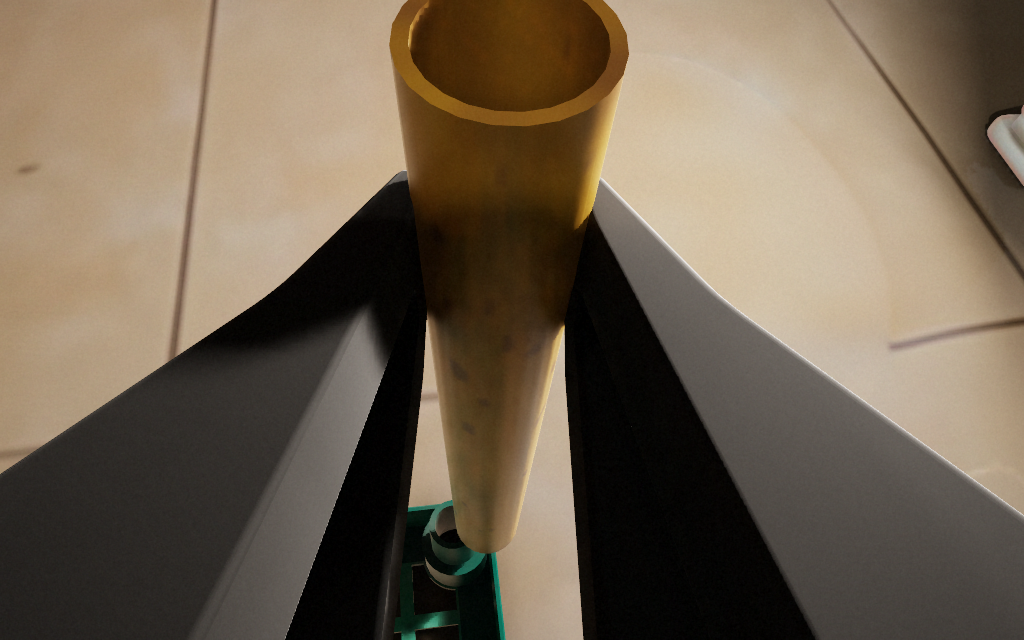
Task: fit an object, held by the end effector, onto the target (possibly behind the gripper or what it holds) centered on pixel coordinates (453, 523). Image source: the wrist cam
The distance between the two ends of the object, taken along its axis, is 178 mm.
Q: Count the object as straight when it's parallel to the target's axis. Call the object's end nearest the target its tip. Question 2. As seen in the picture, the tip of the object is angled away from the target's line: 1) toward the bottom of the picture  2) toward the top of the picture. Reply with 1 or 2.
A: 2
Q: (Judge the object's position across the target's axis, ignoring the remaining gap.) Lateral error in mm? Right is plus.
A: 10.7 mm
